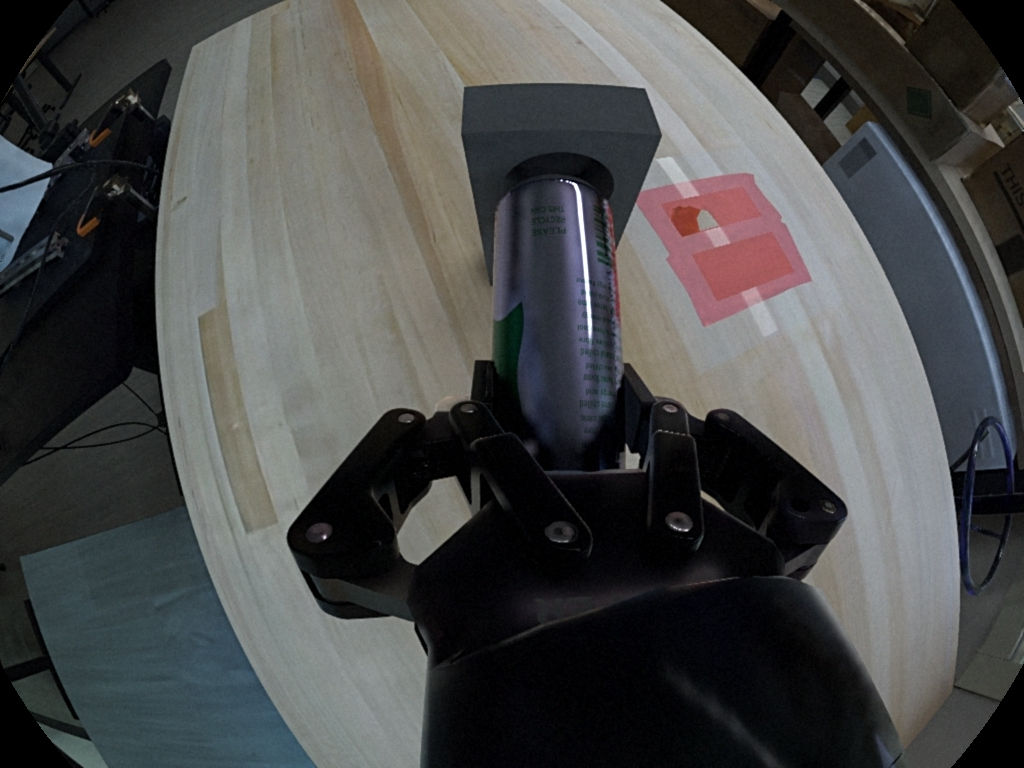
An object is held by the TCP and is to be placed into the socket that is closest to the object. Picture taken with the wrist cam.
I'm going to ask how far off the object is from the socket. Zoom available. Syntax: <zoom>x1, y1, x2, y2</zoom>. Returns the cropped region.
<zoom>290, 70, 740, 520</zoom>
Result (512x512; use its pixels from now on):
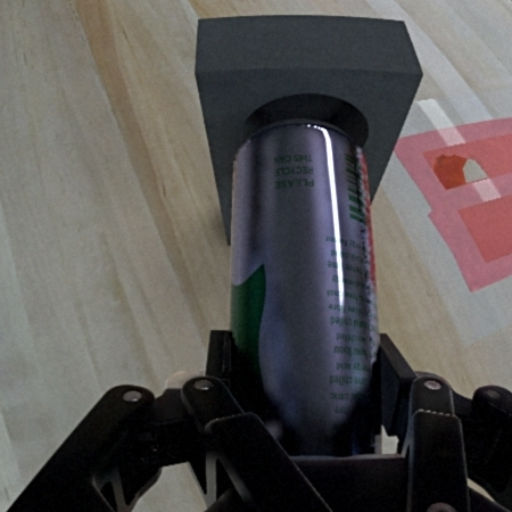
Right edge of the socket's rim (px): (369, 132)
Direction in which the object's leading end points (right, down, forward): [0.01, -0.99, 0.17]
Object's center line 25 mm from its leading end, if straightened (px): (304, 203)
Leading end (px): (299, 151)
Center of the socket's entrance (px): (304, 136)
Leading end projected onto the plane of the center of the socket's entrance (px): (297, 131)
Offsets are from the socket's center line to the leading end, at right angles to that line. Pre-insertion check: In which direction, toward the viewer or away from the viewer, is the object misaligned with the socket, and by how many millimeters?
Toward the viewer, 3.8 mm
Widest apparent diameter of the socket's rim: 129 px
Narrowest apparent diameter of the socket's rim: 77 px
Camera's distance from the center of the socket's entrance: 20.1 cm
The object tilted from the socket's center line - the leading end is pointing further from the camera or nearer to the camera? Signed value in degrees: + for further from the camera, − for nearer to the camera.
-1
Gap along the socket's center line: 10.5 mm
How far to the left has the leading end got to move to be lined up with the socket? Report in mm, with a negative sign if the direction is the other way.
-3.1
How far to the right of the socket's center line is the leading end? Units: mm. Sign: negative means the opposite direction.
-3.1
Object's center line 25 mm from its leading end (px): (301, 203)
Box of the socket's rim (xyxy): [240, 93, 368, 171]
